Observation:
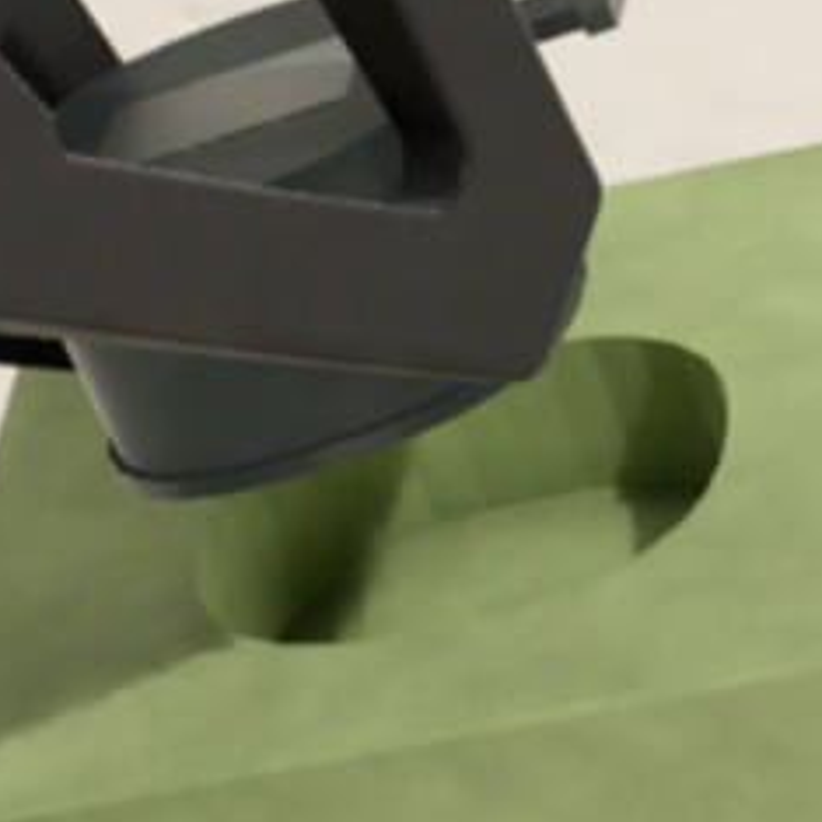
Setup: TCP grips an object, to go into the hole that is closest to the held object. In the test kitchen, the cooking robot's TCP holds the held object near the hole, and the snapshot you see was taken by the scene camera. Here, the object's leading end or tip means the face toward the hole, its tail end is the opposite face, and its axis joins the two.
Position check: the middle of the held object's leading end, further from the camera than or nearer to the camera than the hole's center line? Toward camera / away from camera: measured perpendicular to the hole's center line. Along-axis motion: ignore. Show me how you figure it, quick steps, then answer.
Leading end at (352, 366), hole at (461, 488)
Gap along the axis ≈ 12.9 mm
Pushed straight in, it lands at (414, 524)
Its miss has a component of 16.9 px nearer to the camera
Scale that way ≈ 7.78 px/mm
Offset = 16.9 / 7.78 = 2.2 mm
Answer: nearer

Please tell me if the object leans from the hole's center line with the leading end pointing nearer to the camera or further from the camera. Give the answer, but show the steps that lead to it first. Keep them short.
Leading end at (352, 366)
20 mm back along its center line: (230, 108)
If it were straight, that would be at (254, 115)
The difference has a component of 17.6 px further from the camera
At about 7.39 px/mm, that's 17.6 / 7.39 = 2.4 mm
Its tail end leans asin(2.4 / 20) = 7° that way, so its leading end points nearer to the camera
Answer: nearer
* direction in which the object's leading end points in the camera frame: [0.39, 0.82, 0.43]
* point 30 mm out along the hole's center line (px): (317, 116)
